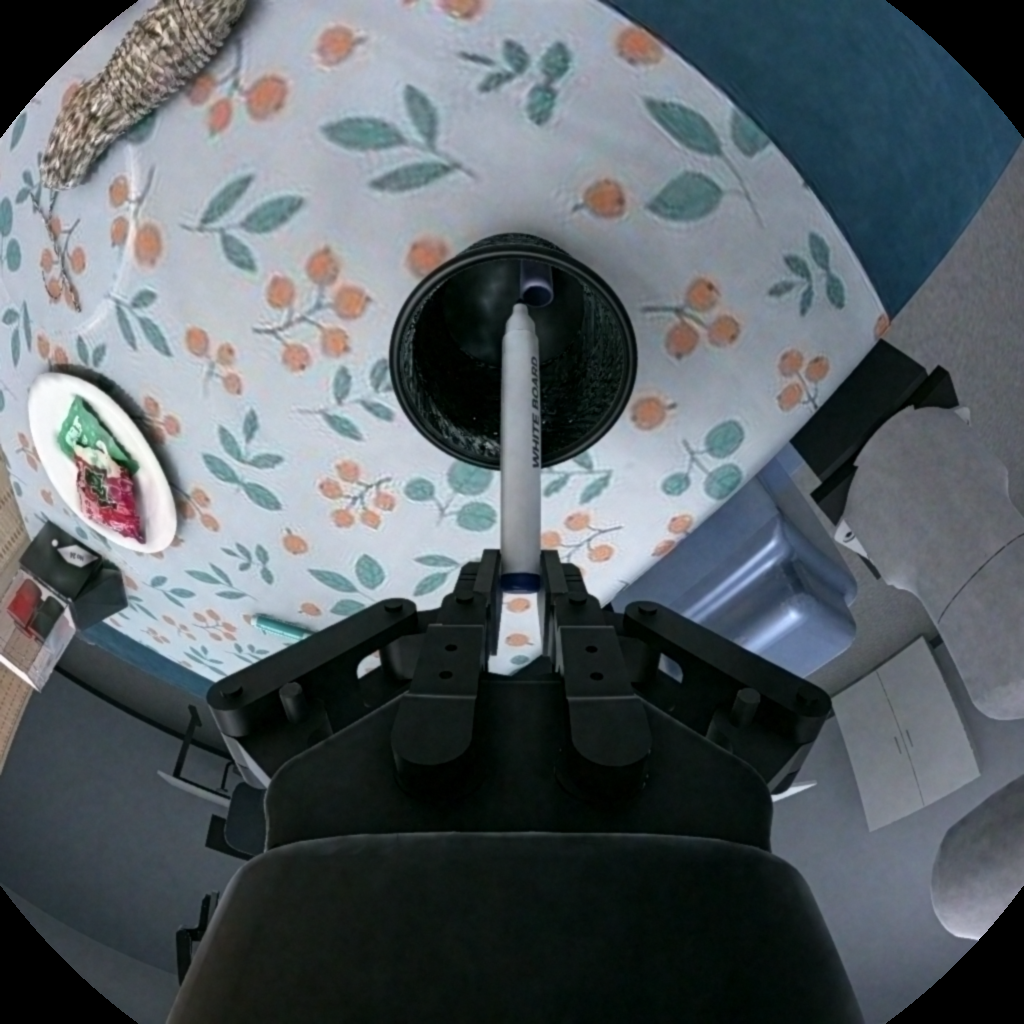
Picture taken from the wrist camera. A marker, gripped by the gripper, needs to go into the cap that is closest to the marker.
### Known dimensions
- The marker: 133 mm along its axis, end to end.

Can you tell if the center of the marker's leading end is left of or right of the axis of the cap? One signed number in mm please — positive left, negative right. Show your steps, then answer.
Leading end at (520, 299), cap at (536, 296)
Gap along the axis ≈ 6.0 mm
Pushed straight in, it lands at (520, 290)
Its miss has a component of 16.7 px left
Scale that way ≈ 2.1 px/mm
Offset = 16.7 / 2.1 = 8.0 mm
So: 8.0

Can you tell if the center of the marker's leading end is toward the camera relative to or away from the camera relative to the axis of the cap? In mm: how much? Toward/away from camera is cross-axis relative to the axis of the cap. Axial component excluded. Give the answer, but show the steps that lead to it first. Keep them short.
Leading end at (520, 299), cap at (536, 296)
Gap along the axis ≈ 6.0 mm
Pushed straight in, it lands at (520, 290)
Its miss has a component of 6.0 px toward the camera
Scale that way ≈ 1.43 px/mm
Offset = 6.0 / 1.43 = 4.2 mm
So: toward, 4.2 mm

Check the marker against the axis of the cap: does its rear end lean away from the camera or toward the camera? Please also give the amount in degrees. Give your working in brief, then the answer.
Leading end at (520, 299)
50 mm back along its center line: (520, 385)
If it were straight, that would be at (520, 386)
The difference has a component of 1.2 px toward the camera
At about 1.33 px/mm, that's 1.2 / 1.33 = 0.9 mm
Its rear end leans asin(0.9 / 50) = 1° that way, so its leading end points away from the camera
So: toward, 1°

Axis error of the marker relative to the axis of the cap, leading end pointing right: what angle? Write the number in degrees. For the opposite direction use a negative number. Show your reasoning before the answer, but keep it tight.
Leading end at (520, 299)
50 mm back along its center line: (520, 385)
If it were straight, that would be at (520, 386)
The difference has a component of 0.3 px right
At about 2.46 px/mm, that's 0.3 / 2.46 = 0.1 mm
Its rear end leans asin(0.1 / 50) = 0° that way
So: 0
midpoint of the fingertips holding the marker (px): (520, 582)
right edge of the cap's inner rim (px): (551, 296)
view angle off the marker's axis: 44°
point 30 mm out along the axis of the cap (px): (538, 343)
